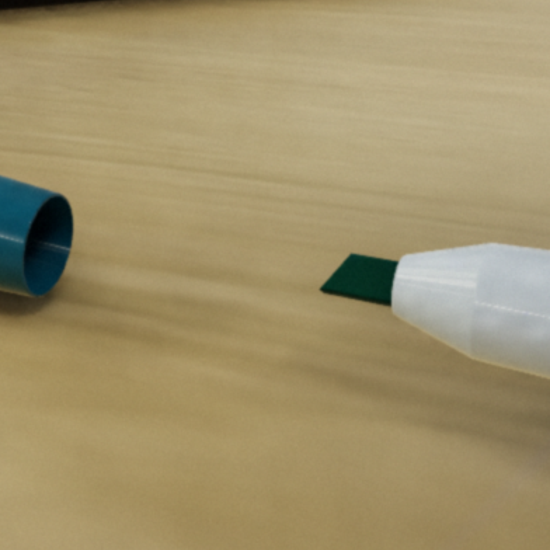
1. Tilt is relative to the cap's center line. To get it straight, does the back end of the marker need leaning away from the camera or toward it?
Away from the camera
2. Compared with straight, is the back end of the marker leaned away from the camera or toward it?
Toward the camera
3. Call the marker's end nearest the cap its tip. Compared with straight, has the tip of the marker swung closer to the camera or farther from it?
farther
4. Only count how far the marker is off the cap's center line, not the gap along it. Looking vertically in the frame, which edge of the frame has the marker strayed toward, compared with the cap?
The top edge
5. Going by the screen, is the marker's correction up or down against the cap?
The correction is down on the screen.
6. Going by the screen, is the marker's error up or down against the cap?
The error is up on the screen.
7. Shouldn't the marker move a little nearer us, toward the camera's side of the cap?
No
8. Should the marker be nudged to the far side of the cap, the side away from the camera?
Yes
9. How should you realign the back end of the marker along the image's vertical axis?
Tilt it down
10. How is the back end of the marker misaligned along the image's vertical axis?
Tilted up
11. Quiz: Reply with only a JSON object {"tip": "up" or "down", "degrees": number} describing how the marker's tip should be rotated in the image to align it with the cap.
{"tip": "up", "degrees": 2}
